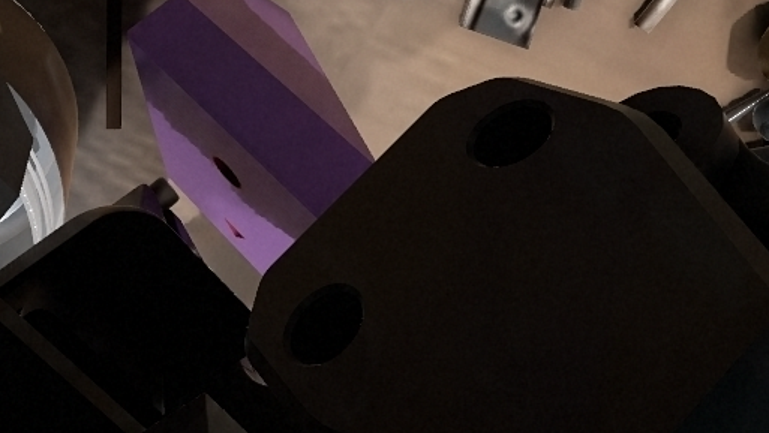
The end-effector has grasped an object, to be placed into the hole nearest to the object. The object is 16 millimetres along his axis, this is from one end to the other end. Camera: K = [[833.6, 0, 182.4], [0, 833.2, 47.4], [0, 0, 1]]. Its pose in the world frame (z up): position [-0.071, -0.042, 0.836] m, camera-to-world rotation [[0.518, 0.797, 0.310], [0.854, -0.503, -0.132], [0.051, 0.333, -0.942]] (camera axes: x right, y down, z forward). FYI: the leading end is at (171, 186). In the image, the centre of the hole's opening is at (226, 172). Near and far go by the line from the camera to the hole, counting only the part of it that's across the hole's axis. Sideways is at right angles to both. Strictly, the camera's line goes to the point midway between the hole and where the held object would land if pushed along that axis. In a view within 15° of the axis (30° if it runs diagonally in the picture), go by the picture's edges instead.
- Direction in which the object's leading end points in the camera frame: [0.77, -0.64, 0.07]
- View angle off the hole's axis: 77 degrees
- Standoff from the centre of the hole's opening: 0.0123 m
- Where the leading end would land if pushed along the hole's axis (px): (212, 151)
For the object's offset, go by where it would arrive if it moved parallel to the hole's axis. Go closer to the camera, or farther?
Farther.
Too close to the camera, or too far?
Too close.
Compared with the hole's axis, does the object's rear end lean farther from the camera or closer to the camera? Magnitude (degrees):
Farther, 12 degrees
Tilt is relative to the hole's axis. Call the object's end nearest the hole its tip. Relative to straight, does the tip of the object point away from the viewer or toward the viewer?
toward
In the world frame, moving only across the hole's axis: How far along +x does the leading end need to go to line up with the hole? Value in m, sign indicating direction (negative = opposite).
0.0062
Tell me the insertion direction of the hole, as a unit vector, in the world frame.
[0.00, 0.90, -0.43]
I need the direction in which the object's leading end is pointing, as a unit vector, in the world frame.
[-0.09, 0.97, -0.24]
